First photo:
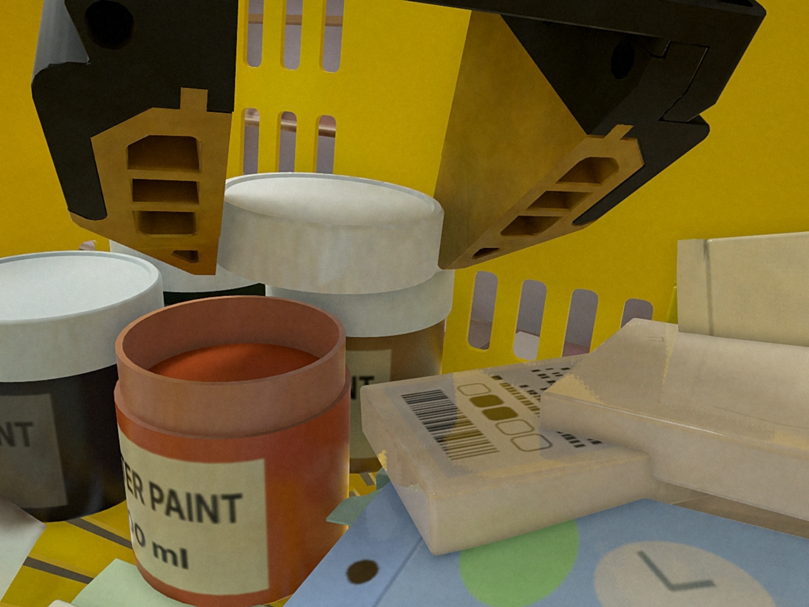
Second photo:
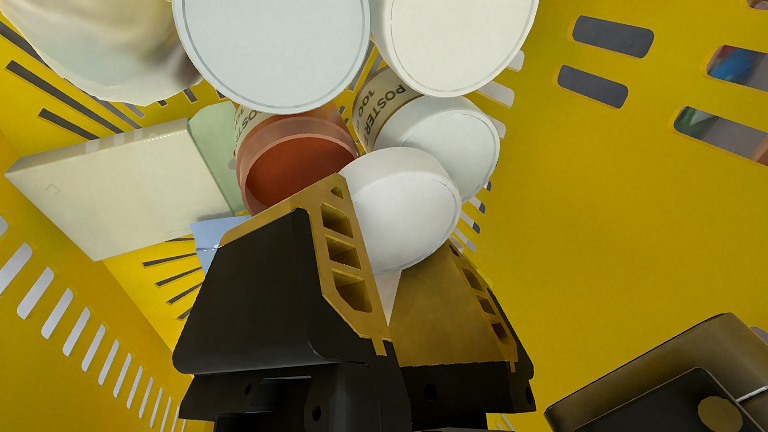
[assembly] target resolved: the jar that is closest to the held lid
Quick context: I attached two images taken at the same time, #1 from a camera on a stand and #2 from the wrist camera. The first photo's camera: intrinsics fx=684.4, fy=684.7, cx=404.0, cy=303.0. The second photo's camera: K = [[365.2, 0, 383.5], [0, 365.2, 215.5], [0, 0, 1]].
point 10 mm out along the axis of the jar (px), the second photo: [310, 204]
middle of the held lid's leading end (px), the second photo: [383, 204]
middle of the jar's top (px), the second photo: [306, 189]
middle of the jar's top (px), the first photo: [234, 333]
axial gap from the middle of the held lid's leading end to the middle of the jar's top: 12 mm
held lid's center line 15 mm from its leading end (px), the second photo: [397, 230]

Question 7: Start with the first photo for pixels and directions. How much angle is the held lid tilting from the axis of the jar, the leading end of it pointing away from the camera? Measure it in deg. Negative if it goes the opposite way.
+1
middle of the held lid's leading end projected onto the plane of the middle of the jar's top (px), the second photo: [375, 187]

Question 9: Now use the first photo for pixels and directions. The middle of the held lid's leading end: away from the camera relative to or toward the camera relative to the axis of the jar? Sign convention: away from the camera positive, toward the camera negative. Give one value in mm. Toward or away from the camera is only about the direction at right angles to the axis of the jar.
+20

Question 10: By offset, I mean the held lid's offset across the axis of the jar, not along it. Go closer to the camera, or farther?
Closer.
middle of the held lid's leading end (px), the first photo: [326, 255]
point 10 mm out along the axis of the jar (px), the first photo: [232, 290]

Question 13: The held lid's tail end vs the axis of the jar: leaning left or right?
right

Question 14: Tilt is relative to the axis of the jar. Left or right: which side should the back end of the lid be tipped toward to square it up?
Left
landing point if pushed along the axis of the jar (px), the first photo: [326, 300]

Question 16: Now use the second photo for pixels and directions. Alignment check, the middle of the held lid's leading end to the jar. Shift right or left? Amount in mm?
left, 26 mm
